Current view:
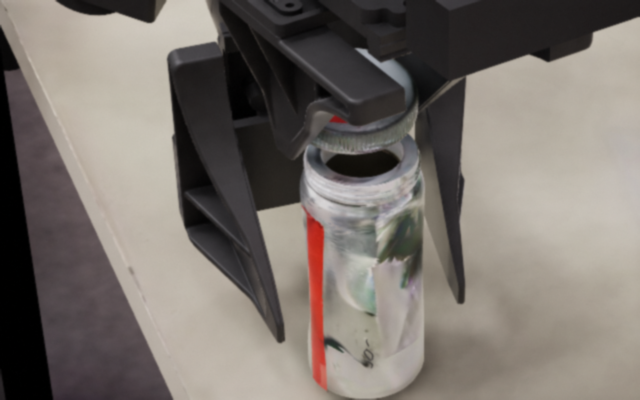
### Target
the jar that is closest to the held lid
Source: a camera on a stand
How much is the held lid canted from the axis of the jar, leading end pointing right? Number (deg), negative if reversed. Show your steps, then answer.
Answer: Leading end at (350, 109)
10 mm back along its center line: (351, 90)
If it were straight, that would be at (350, 89)
The difference has a component of 1.3 px right
At about 2.56 px/mm, that's 1.3 / 2.56 = 0.5 mm
Its back end leans asin(0.5 / 10) = 3° that way, so its leading end points left
=> -3
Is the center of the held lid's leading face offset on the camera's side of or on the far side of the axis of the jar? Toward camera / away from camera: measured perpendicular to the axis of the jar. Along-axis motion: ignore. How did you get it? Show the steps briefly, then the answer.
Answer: Leading end at (350, 109), jar at (362, 152)
Gap along the axis ≈ 15.0 mm
Pushed straight on, it lands at (351, 140)
Its miss has a component of 11.9 px away from the camera
Scale that way ≈ 1.51 px/mm
Offset = 11.9 / 1.51 = 7.9 mm
=> far side
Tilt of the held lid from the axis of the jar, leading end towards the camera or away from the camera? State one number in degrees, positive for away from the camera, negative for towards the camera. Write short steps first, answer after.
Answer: If it were straight, the held lid would be seen about 54° from end-on
It's seen about 48° from end-on
Its back end leans 54 - 48 = 6° towards the camera, so its leading end points away from the camera
=> 6
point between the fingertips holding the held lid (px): (348, 132)
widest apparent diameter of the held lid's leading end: 134 px
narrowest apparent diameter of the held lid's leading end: 89 px
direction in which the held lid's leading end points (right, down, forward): [-0.02, 0.71, 0.70]
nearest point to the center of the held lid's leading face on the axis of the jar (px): (361, 121)
